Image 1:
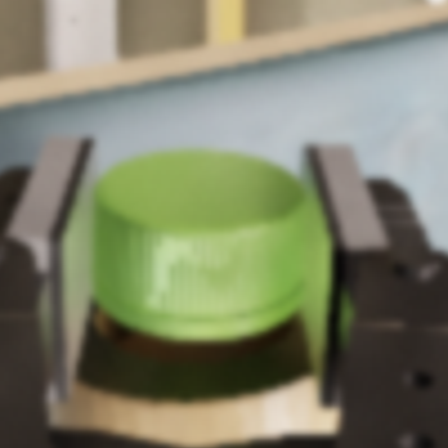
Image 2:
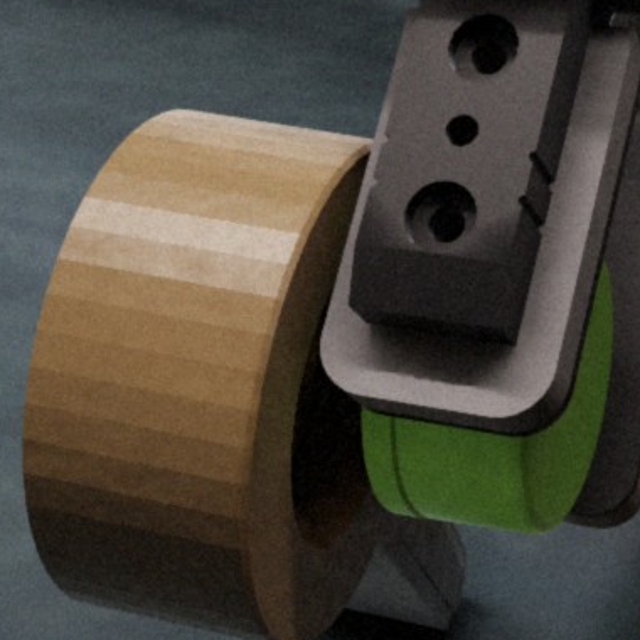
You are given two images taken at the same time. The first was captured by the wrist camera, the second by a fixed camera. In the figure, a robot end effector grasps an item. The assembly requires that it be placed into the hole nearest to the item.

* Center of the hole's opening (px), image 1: (200,309)
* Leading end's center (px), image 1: (198,286)
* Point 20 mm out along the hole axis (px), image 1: (190,186)
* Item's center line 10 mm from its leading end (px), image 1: (199,223)
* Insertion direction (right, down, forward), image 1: [0.05, 0.98, 0.19]
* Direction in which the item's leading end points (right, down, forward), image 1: [-0.04, 0.98, 0.19]
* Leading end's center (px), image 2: (421,363)
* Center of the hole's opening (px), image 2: (350,396)
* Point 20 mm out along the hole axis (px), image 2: (543,434)
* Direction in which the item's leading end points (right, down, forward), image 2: [-0.94, -0.13, 0.32]
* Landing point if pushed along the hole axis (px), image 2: (362,351)
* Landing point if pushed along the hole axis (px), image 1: (201,324)

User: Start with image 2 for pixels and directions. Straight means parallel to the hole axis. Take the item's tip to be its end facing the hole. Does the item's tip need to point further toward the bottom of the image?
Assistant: No

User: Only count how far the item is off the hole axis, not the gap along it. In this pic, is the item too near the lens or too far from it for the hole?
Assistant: Too far

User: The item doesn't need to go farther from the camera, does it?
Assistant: No, it doesn't.

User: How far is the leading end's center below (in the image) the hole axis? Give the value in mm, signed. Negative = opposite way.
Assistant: -4.6

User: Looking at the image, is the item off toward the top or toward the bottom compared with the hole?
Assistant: It's off toward the top of the image.

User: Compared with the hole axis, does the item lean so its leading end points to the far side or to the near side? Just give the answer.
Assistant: Far side
